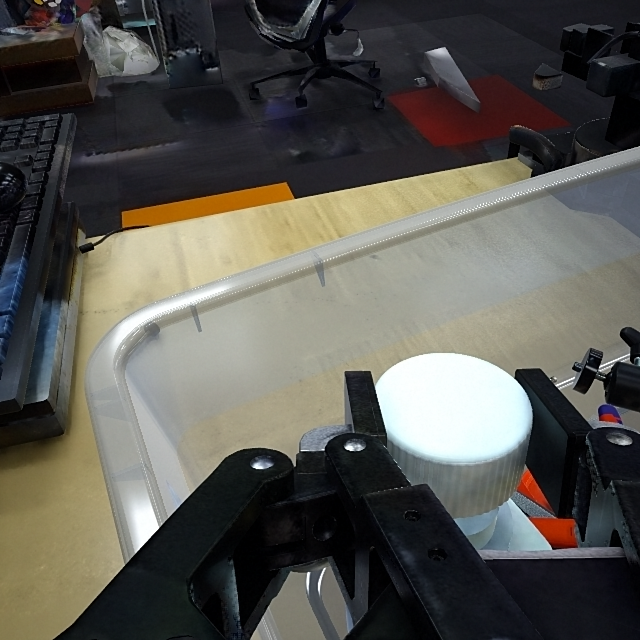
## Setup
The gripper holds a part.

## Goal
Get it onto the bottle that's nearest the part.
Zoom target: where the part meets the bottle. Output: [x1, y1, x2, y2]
[300, 340, 560, 600]
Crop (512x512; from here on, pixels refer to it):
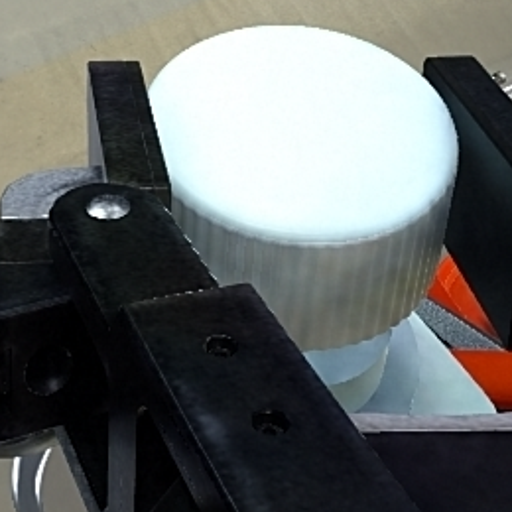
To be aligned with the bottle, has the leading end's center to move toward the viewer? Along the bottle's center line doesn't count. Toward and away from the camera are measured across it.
No
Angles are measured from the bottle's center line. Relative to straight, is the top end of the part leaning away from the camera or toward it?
It leans 4 degrees away from the camera.
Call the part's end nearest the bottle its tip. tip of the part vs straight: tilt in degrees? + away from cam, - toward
-4°
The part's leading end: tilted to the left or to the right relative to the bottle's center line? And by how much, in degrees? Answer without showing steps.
1° right
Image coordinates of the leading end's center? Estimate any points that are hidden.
[285, 227]
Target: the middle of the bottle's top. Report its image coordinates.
[298, 302]
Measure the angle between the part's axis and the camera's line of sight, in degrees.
42
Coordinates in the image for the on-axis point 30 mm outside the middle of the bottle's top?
[316, 174]
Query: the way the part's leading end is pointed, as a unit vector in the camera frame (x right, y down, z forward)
[0.05, 0.81, 0.59]
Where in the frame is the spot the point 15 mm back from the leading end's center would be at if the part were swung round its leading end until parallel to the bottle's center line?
[293, 156]
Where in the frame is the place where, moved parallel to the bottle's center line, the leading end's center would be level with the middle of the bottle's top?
[274, 321]
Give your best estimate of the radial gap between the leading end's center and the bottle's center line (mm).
5.3
